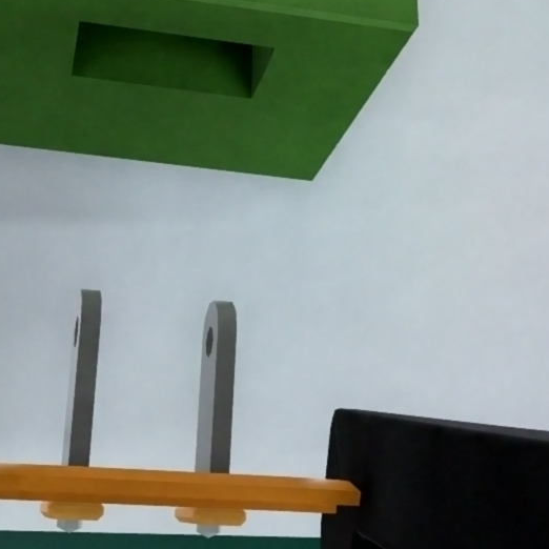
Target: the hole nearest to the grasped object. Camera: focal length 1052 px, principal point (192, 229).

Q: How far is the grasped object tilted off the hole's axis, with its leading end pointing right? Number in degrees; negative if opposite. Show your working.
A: Leading end at (155, 296)
20 mm back along its center line: (145, 522)
If it were straight, that would be at (143, 520)
The difference has a component of 2.0 px right
At about 11.68 px/mm, that's 2.0 / 11.68 = 0.2 mm
Its back end leans asin(0.2 / 20) = 1° that way, so its leading end points left
Answer: -1
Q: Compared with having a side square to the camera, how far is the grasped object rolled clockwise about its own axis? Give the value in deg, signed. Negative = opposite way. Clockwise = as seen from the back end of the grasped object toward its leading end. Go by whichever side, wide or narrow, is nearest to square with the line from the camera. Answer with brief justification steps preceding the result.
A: Across its leading end, its midline runs from (79, 290) to (230, 302)
Square to the camera, that would run from (78, 293) to (232, 300)
So it's rolled about 10° clockwise
Answer: 10
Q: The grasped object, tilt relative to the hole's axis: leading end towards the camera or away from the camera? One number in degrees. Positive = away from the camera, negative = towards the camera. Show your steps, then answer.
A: If it were straight, the grasped object would be seen about 71° from end-on
It's seen about 79° from end-on
Its back end leans 79 - 71 = 8° away from the camera, so its leading end points towards the camera
Answer: -8
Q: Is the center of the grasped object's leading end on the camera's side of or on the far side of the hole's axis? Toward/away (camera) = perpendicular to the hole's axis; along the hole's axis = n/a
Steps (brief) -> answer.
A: Leading end at (155, 296), hole at (170, 62)
Gap along the axis ≈ 18.7 mm
Pushed straight in, it lands at (165, 117)
Its miss has a component of 55.6 px away from the camera
Scale that way ≈ 5.41 px/mm
Offset = 55.6 / 5.41 = 10.3 mm
Answer: far side
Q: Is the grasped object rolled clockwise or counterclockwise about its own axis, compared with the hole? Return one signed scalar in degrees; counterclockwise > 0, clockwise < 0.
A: -2
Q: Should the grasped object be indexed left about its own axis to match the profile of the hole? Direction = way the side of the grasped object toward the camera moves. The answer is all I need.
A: yes
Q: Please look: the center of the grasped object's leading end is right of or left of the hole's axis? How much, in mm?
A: left, 0.2 mm
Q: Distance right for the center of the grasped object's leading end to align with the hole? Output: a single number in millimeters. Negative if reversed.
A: 0.2
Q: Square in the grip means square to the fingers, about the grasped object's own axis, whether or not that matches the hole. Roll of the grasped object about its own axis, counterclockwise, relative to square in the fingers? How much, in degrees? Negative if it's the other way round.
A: -10
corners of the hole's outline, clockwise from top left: (79, 21), (276, 48), (251, 98), (70, 75)
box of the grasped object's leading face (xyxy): [75, 285, 237, 307]
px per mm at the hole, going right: 11.1
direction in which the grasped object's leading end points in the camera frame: [0.04, -0.97, 0.25]
